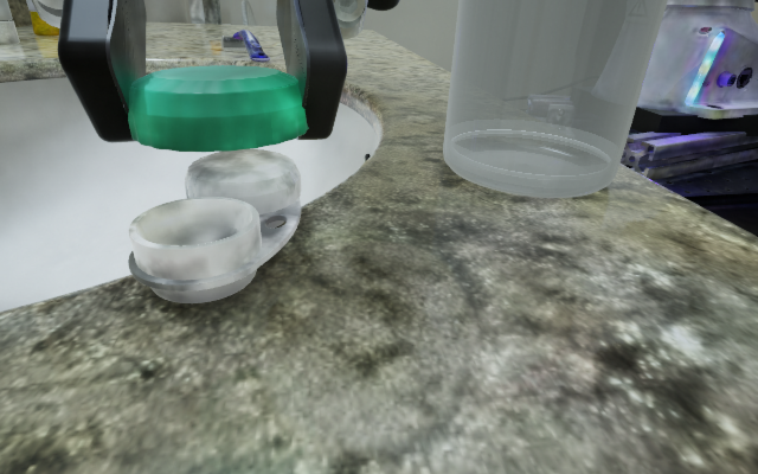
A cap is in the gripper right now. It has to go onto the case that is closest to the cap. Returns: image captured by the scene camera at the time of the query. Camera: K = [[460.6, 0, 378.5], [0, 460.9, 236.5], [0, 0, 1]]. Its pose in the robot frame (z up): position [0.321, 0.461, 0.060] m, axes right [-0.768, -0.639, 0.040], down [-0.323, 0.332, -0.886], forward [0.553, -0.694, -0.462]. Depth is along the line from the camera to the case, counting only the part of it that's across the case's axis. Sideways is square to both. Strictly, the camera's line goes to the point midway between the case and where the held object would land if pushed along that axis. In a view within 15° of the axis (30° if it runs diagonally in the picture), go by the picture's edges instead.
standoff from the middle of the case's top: 21.8 mm
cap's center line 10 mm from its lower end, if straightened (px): (218, 74)
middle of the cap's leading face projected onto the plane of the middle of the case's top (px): (236, 231)
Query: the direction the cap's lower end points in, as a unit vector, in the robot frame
[-0.03, 0.00, -1.00]
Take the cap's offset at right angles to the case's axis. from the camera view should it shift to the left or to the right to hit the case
to the left
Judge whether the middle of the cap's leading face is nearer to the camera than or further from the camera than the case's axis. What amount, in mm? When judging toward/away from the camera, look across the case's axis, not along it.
nearer, 8.6 mm
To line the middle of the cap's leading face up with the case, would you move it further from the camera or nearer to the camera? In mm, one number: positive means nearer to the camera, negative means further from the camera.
-8.6
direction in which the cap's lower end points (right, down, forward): [-0.01, 0.90, 0.44]
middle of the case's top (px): (196, 219)
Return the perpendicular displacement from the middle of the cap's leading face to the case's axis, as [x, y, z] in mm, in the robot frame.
[11.3, 2.6, 0.0]
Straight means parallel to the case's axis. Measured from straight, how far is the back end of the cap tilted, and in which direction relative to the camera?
2°, away from the camera
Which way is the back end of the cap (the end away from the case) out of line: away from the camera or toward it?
Away from the camera
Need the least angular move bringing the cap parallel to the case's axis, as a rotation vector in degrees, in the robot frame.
[0, -2, 0]
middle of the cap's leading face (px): (225, 129)
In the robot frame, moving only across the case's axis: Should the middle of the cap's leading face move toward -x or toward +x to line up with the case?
+x
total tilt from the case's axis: 2°
